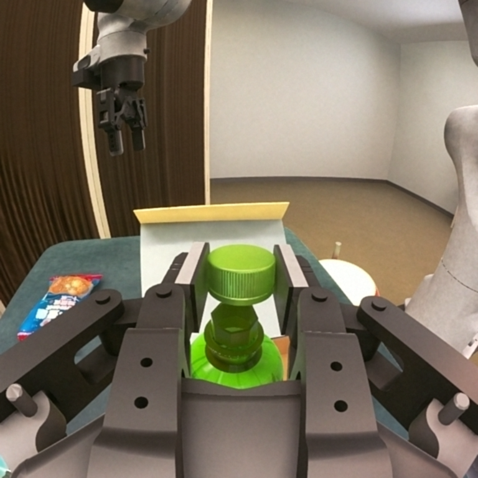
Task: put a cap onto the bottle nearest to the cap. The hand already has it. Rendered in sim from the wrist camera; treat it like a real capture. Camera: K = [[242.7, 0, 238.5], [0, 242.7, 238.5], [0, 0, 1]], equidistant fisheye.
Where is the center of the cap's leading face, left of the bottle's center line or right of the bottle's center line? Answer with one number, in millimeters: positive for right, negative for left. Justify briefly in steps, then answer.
Leading end at (240,287), bottle at (234,315)
Gap along the axis ≈ 21.2 mm
Pushed straight on, it lands at (239,318)
Its miss has a component of 5.1 px right
Scale that way ≈ 1.95 px/mm
Offset = 5.1 / 1.95 = 2.6 mm
=> 2.6
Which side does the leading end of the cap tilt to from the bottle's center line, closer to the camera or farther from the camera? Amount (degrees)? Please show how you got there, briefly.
If it were straight, the cap would be seen about 49° from end-on
It's seen about 59° from end-on
Its back end leans 59 - 49 = 10° farther from the camera, so its leading end points closer to the camera
=> Closer, 10°
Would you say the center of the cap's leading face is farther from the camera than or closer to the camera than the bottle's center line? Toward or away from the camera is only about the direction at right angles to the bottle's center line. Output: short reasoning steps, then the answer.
Leading end at (240,287), bottle at (234,315)
Gap along the axis ≈ 21.2 mm
Pushed straight on, it lands at (239,318)
Its miss has a component of 2.2 px closer to the camera
Scale that way ≈ 1.41 px/mm
Offset = 2.2 / 1.41 = 1.6 mm
=> Closer
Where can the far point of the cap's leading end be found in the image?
(240,272)
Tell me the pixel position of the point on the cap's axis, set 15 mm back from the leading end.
(241,257)
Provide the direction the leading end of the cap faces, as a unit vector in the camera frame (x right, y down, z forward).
[-0.02, 0.94, 0.33]
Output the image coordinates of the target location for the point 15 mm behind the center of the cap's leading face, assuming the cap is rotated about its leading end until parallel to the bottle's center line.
(241,259)
